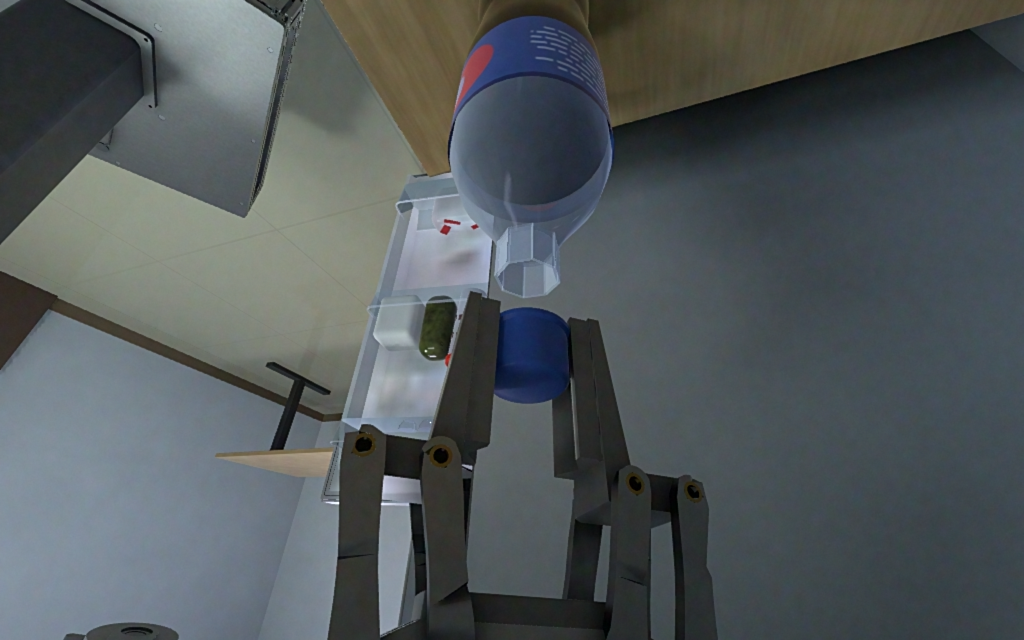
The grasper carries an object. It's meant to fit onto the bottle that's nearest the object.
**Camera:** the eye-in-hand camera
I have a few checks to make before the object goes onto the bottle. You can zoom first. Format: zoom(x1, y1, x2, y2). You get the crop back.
zoom(390, 250, 610, 470)
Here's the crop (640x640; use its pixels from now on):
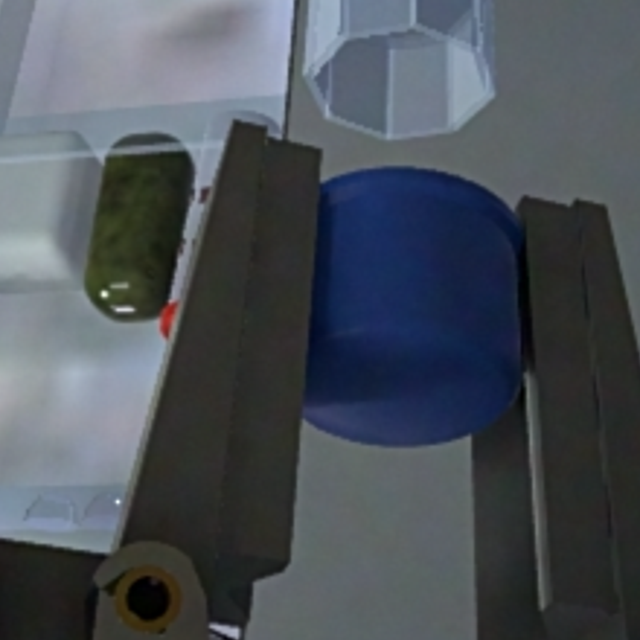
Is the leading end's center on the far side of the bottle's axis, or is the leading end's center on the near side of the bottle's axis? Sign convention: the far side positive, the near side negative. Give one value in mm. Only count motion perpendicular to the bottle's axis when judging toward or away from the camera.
3.9
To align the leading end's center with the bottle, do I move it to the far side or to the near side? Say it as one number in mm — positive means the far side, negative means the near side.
-3.9
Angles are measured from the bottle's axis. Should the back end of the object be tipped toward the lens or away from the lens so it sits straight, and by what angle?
Away from the lens, 8°
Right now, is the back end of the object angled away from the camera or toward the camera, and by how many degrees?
Toward the camera, 8 degrees
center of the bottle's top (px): [400, 86]
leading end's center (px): [399, 248]
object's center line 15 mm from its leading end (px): [397, 341]
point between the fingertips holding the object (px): [399, 224]
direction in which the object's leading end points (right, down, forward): [0.04, -0.78, 0.63]
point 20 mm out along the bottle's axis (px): [398, 204]
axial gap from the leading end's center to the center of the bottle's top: 24.6 mm
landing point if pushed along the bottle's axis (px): [402, 102]
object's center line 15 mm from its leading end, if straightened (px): [397, 349]
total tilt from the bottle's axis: 8°
